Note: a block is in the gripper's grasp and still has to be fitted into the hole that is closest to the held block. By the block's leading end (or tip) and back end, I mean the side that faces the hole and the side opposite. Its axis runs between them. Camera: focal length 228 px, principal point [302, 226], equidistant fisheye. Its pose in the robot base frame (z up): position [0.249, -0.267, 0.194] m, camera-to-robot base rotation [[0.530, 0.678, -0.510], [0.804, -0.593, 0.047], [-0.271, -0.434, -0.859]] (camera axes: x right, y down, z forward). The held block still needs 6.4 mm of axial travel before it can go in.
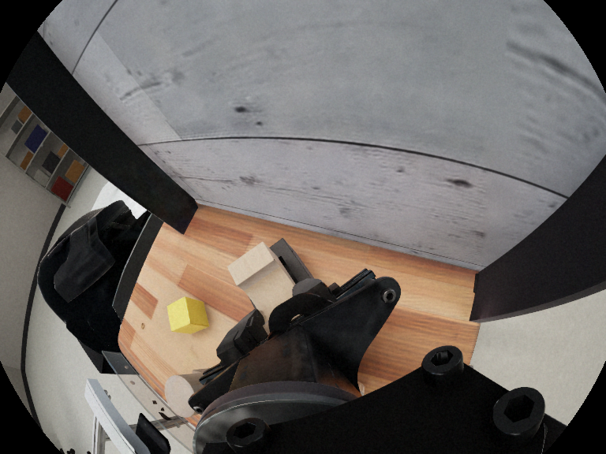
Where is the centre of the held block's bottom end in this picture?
[281, 299]
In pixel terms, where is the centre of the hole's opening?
[284, 301]
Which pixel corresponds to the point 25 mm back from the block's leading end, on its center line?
[269, 294]
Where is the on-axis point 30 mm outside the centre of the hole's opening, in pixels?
[267, 294]
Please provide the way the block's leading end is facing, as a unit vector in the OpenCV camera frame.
[0.20, 0.42, 0.88]
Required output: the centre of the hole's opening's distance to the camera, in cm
16.8 cm
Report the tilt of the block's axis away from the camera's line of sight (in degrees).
18 deg
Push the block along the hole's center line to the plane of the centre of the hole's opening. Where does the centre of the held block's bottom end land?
[284, 300]
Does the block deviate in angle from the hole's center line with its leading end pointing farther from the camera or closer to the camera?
Farther
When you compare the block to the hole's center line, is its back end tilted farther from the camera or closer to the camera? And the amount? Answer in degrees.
Closer, 5 deg
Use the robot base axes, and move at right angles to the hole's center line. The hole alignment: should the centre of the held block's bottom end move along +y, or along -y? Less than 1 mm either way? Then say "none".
none
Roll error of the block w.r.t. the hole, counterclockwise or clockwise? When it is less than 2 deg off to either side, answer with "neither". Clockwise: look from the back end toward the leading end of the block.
neither
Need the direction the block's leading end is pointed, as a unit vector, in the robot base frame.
[-0.06, -0.05, -1.00]
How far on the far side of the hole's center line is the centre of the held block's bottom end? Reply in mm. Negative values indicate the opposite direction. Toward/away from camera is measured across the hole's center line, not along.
0.3
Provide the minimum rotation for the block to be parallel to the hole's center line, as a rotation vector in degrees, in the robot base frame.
[3, -3, 0]
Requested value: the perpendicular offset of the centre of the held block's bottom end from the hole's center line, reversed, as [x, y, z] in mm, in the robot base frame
[0.3, 0.0, 0.0]
